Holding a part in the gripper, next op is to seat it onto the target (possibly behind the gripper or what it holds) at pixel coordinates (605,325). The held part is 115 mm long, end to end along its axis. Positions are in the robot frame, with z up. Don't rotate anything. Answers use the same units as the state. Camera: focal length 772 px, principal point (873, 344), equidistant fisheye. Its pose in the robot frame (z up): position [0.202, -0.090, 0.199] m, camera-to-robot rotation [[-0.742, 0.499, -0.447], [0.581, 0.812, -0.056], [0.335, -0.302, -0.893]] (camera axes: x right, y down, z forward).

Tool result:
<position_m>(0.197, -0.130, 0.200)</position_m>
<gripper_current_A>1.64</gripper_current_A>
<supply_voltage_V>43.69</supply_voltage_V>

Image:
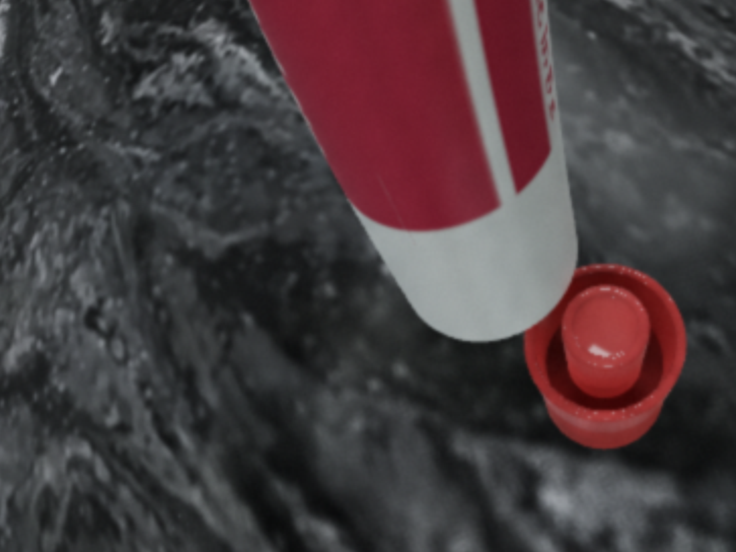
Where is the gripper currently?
(0.197, -0.130, 0.200)

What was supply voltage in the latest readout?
43.69 V
